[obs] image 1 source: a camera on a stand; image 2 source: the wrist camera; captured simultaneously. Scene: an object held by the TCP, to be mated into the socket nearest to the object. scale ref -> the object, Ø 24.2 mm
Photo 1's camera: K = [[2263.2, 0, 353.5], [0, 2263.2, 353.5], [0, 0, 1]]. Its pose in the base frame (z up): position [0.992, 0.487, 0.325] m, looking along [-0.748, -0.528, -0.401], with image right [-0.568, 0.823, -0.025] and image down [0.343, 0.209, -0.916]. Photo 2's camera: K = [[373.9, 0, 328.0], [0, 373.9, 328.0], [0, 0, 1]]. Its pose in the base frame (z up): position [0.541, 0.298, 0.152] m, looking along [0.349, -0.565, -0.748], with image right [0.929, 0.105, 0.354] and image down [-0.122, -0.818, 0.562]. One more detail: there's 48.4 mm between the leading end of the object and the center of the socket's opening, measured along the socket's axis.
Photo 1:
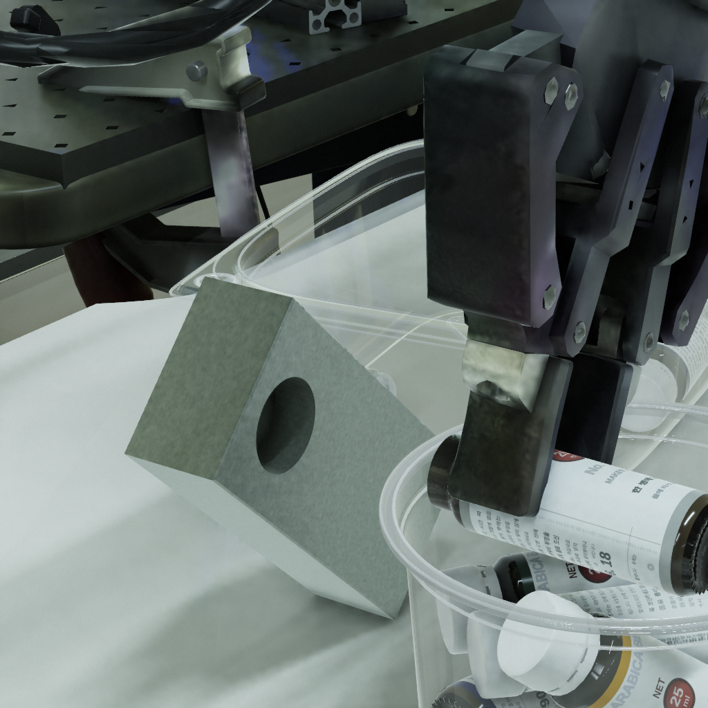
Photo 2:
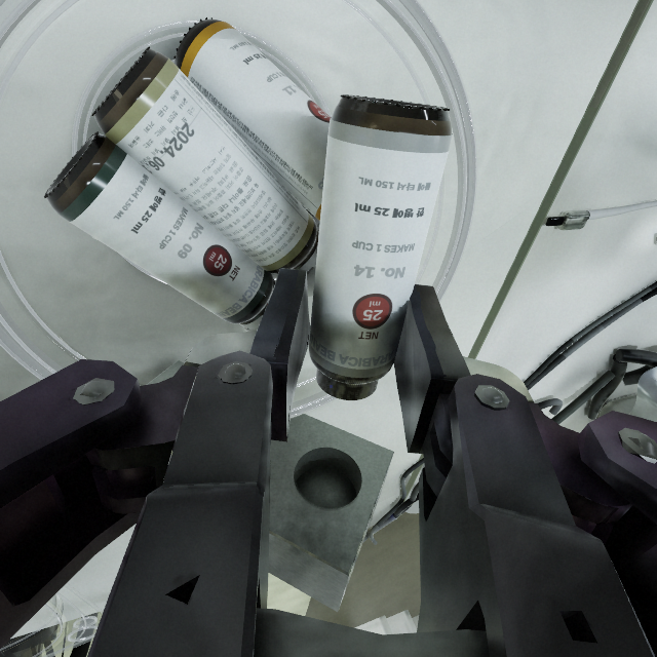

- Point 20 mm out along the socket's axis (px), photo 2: (334, 440)
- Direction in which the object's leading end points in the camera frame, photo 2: [-0.10, 0.83, 0.55]
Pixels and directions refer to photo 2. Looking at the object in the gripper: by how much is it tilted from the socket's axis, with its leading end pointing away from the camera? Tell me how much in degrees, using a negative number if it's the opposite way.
-1
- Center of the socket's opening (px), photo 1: (286, 425)
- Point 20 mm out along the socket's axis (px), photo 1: (351, 444)
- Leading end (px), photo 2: (346, 378)
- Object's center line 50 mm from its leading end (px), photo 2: (376, 207)
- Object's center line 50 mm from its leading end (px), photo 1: (632, 526)
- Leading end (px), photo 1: (447, 471)
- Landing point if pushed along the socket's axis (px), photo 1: (285, 425)
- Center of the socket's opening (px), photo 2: (328, 475)
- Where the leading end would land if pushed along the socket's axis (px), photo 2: (329, 476)
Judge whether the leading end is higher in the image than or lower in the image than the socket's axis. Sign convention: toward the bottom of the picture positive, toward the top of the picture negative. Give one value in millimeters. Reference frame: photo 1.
0
